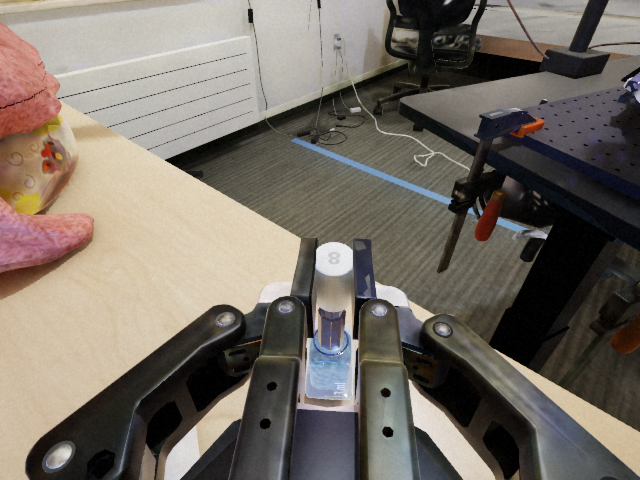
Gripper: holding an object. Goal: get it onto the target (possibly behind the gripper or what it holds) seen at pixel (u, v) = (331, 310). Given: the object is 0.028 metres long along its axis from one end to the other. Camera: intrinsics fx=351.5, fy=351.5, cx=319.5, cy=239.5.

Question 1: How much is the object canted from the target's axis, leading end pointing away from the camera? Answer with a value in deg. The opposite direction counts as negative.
9.6

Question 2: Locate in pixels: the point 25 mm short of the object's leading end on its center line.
(334, 261)

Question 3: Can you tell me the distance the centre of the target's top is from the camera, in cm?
17.5 cm

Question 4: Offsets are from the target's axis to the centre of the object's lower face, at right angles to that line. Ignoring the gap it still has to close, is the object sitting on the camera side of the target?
Yes

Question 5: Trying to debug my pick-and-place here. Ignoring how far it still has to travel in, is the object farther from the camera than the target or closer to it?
Closer

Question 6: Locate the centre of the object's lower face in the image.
(333, 294)

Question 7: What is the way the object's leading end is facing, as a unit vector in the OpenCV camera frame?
[0.02, 0.64, 0.77]

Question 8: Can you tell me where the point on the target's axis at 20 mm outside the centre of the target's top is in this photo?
(332, 282)

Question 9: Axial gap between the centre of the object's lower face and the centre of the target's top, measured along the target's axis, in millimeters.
15.3 mm

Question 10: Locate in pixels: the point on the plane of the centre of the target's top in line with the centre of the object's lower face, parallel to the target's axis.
(332, 315)

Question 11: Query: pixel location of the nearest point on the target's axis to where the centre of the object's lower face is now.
(332, 289)

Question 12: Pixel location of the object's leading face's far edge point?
(334, 278)

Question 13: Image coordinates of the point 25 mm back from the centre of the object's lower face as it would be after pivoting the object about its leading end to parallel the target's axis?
(335, 254)
